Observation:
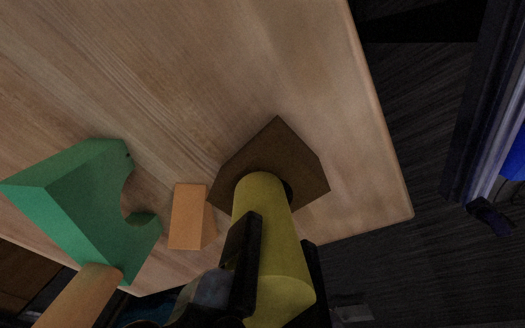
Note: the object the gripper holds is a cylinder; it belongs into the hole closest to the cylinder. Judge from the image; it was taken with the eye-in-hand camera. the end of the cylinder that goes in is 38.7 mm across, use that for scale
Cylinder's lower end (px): [259, 193]
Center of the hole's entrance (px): [267, 196]
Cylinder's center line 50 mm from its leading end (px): [263, 249]
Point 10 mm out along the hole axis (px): [267, 205]
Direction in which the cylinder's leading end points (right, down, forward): [-0.06, -0.43, 0.90]
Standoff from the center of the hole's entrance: 5.3 mm
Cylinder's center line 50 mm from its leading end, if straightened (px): [252, 257]
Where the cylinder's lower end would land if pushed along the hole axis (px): [259, 188]
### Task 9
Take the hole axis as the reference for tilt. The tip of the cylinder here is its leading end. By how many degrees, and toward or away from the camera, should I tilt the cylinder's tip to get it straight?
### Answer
9 degrees, toward the camera.
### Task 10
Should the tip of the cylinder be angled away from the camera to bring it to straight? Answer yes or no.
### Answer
no
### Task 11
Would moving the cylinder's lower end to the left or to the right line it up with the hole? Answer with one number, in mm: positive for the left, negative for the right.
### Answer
-7.0
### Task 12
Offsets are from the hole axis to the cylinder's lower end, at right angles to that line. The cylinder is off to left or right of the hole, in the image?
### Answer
Left
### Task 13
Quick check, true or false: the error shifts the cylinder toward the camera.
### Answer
True
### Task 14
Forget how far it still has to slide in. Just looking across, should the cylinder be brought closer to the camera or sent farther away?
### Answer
farther away
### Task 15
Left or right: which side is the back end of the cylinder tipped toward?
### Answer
Right
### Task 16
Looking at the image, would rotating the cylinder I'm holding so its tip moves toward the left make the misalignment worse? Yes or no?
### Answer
Yes
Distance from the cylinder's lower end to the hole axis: 10.7 mm
